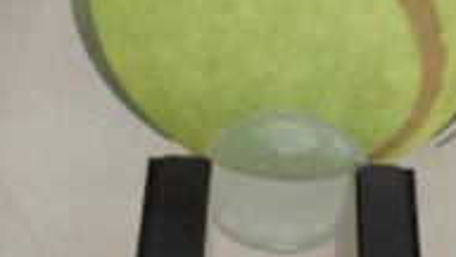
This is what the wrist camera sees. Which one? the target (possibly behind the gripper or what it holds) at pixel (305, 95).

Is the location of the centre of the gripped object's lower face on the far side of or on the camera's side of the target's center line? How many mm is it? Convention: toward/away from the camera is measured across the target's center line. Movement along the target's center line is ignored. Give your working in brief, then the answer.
Leading end at x=284, y=168, target at x=305, y=95
Gap along the axis ≈ 9.1 mm
Pushed straight on, it lands at x=284, y=124
Its miss has a component of 28.5 px away from the camera
Scale that way ≈ 6.18 px/mm
Offset = 28.5 / 6.18 = 4.6 mm
Answer: Far side, 4.6 mm
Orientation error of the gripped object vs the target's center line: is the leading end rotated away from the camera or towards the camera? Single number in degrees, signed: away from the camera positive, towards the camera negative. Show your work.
If it were straight, the gripped object would be seen about 40° from end-on
It's seen about 39° from end-on
Its tail end leans 40 - 39 = 1° towards the camera, so its leading end points away from the camera
Answer: 1
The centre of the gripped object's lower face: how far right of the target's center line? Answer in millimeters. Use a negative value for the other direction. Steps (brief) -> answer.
Leading end at x=284, y=168, target at x=305, y=95
Gap along the axis ≈ 9.1 mm
Pushed straight on, it lands at x=284, y=124
Its miss has a component of 22.1 px left
Scale that way ≈ 7.68 px/mm
Offset = 22.1 / 7.68 = 2.9 mm
Answer: -2.9
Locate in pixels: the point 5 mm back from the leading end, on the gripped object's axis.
x=284, y=195
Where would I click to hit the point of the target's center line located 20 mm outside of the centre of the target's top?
x=309, y=198
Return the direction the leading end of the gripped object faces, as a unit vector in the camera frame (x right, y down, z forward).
[-0.08, -0.57, 0.82]
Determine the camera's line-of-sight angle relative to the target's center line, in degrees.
35 deg
